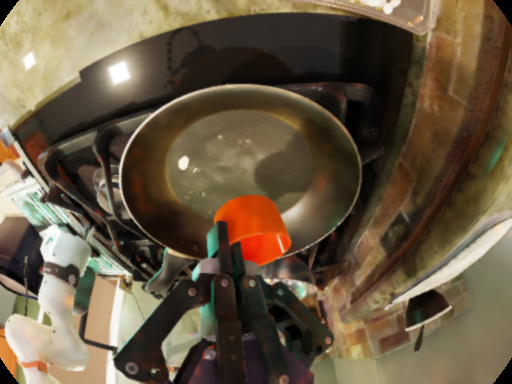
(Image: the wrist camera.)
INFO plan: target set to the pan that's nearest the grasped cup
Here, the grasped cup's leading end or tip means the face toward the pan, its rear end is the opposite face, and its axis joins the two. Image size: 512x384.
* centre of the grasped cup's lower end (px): (245, 214)
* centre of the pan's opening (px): (241, 210)
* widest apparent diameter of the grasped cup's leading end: 61 px
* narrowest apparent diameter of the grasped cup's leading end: 36 px
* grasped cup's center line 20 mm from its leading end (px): (250, 235)
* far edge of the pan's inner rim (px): (245, 262)
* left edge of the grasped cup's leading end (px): (215, 219)
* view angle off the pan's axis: 51°
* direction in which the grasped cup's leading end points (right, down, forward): [-0.24, -0.72, 0.65]
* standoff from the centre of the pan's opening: 4.5 mm
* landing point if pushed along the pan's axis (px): (244, 209)
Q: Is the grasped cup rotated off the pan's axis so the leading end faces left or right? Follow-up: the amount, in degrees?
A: 9° left
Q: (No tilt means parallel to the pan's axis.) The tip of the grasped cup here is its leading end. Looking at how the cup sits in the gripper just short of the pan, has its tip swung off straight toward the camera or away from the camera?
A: Its tip has swung 2° toward the camera.
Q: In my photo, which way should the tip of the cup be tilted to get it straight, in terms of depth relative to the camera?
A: Away from the camera
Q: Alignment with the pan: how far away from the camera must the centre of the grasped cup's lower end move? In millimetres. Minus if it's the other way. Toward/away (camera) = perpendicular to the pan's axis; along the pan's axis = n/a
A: 0.4
